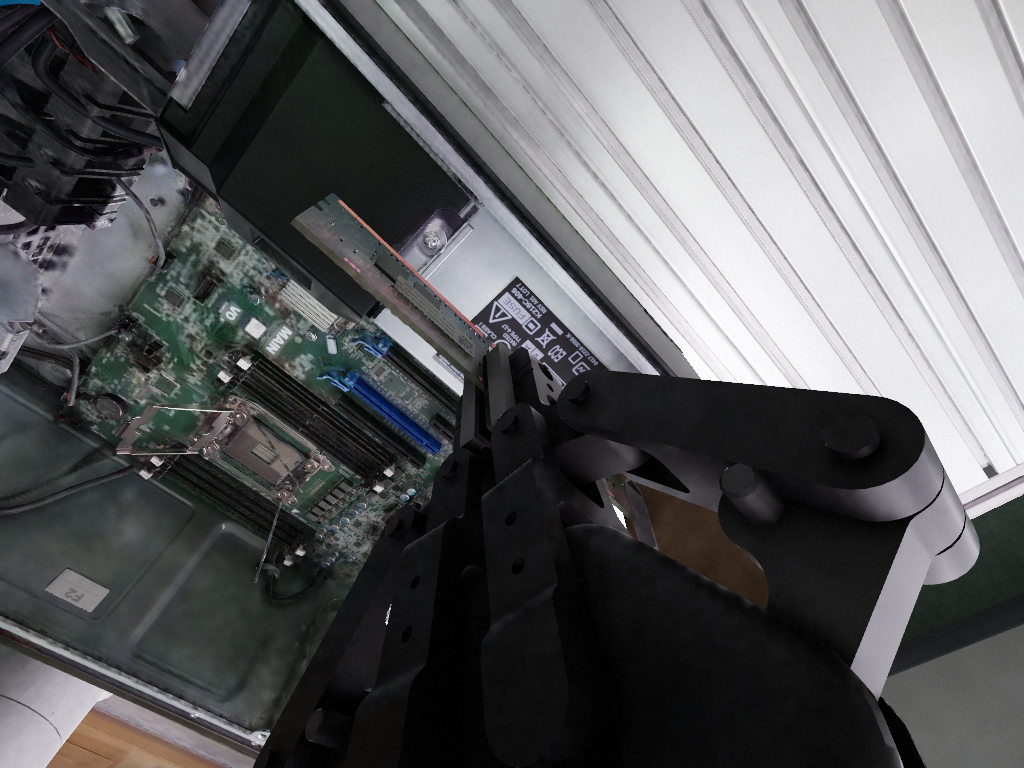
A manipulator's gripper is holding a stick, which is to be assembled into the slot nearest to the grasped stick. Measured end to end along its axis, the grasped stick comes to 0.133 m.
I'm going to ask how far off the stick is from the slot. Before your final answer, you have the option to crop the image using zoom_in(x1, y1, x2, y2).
zoom_in(330, 210, 700, 580)
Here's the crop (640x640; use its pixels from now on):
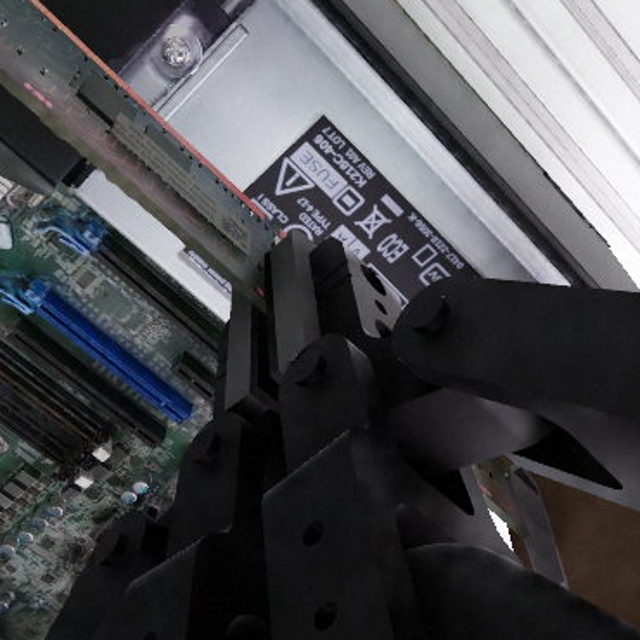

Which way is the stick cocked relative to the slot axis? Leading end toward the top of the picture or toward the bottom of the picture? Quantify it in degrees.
0°

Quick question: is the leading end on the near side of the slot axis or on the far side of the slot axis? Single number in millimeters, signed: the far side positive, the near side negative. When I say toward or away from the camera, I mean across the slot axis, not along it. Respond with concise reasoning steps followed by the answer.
Leading end at [507, 480], slot at [534, 523]
Gap along the axis ≈ 3.1 mm
Pushed straight in, it lands at [517, 489]
Its miss has a component of 35.1 px to the far side
Scale that way ≈ 3.22 px/mm
Offset = 35.1 / 3.22 = 10.9 mm
So: 10.9

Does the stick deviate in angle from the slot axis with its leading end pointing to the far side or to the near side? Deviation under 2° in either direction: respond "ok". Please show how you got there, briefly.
If it were straight, the stick would be seen about 53° from end-on
It's seen about 47° from end-on
Its tail end leans 53 - 47 = 6° to the near side, so its leading end points to the far side
So: Far side

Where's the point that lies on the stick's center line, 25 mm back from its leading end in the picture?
[435, 414]

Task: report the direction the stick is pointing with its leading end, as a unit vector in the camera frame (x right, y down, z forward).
[0.67, 0.61, 0.42]

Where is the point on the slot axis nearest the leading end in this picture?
[524, 514]
